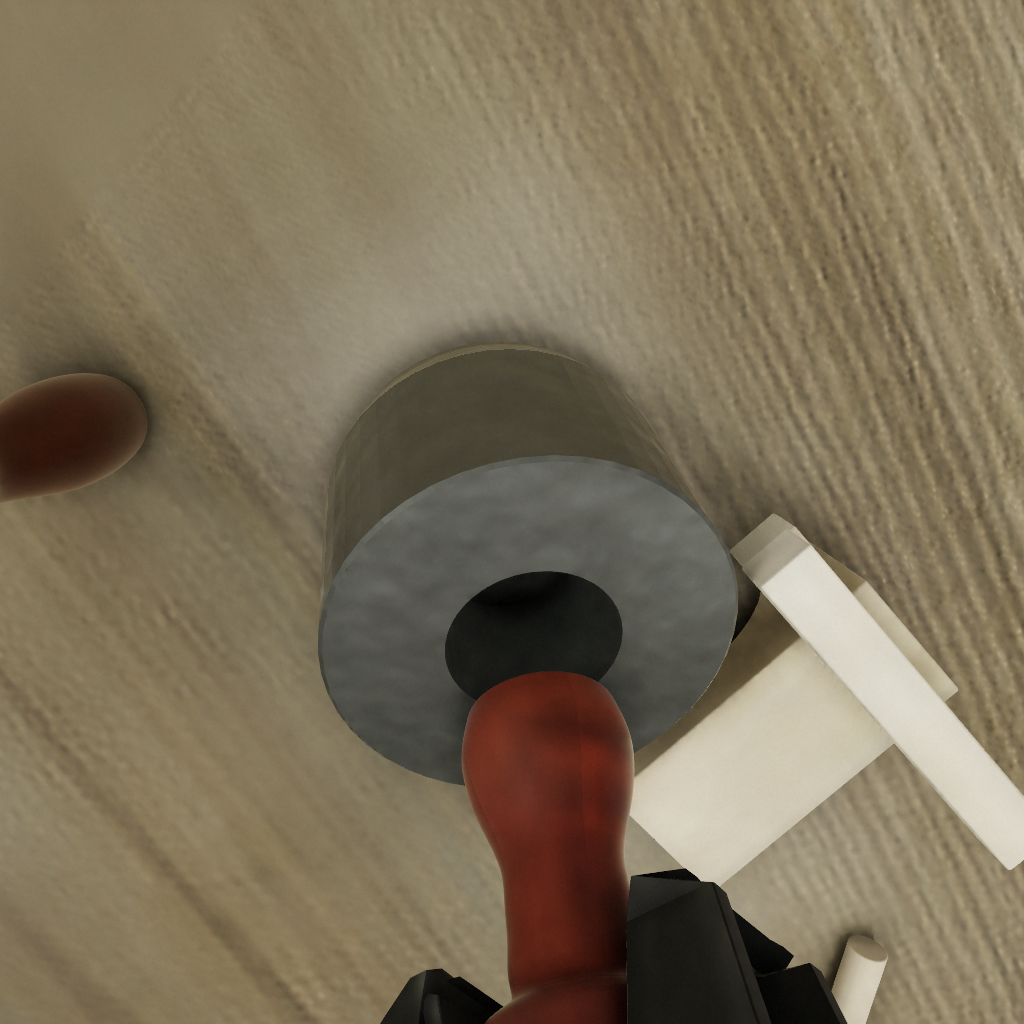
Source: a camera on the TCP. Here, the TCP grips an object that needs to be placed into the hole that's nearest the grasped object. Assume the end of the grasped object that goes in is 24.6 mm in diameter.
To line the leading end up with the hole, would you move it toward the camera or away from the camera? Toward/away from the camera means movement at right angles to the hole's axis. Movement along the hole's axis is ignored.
toward
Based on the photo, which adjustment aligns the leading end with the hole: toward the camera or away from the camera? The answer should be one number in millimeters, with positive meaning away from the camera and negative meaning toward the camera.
-9.0
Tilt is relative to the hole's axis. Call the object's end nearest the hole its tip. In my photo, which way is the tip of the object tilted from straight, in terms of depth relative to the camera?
Toward the camera
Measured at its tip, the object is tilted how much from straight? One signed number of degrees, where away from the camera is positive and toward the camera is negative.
-8°
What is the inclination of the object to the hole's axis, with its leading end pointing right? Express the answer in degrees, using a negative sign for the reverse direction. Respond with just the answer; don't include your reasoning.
5
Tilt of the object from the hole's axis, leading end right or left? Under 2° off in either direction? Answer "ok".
right
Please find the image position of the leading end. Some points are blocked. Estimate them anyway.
(541, 716)
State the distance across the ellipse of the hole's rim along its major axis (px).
180 px
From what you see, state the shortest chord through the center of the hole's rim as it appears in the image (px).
136 px
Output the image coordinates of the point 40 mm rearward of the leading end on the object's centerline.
(582, 1002)
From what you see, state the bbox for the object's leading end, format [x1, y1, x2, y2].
[465, 667, 617, 760]
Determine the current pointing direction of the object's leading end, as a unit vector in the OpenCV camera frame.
[-0.10, -0.66, 0.75]
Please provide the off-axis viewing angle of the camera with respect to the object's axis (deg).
55°
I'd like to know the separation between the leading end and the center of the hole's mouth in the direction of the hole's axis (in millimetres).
5.7 mm
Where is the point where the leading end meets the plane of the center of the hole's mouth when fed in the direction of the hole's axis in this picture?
(534, 689)
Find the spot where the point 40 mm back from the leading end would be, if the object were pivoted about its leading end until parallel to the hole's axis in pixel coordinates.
(604, 973)
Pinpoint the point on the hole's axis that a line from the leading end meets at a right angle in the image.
(541, 670)
